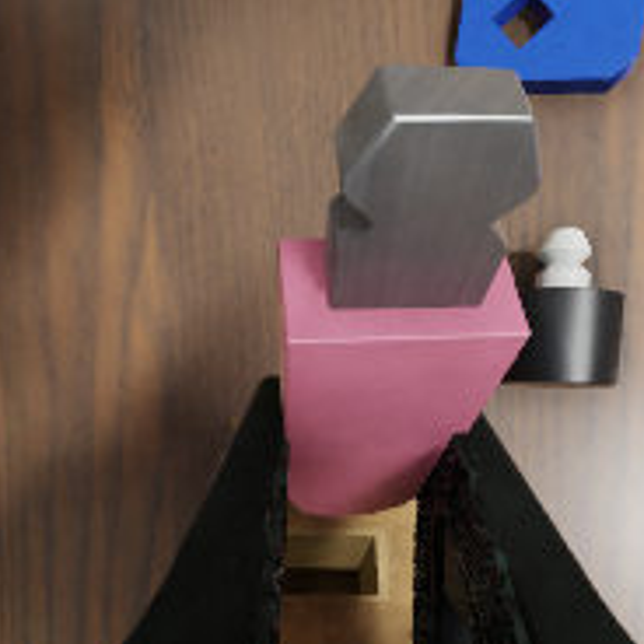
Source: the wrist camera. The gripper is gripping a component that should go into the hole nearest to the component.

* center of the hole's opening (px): (325, 564)
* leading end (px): (348, 482)
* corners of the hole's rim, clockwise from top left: (272, 534), (375, 535), (379, 594), (270, 594)
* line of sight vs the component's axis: 23°
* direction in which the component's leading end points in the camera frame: [-0.10, 0.44, 0.89]
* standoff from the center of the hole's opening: 0.0310 m
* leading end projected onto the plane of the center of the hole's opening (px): (328, 546)
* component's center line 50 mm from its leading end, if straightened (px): (433, 196)

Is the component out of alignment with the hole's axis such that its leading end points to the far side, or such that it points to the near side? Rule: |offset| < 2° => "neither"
far side

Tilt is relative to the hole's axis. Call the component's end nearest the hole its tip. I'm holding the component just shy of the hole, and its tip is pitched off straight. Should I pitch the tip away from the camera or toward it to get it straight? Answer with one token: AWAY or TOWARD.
TOWARD

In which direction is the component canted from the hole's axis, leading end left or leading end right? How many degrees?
0°

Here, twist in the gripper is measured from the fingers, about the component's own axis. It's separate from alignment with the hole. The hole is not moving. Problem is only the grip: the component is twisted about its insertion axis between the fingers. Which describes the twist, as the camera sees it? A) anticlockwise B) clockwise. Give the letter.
A

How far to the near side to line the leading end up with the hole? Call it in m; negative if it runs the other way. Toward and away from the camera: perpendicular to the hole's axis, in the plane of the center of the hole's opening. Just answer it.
0.0036
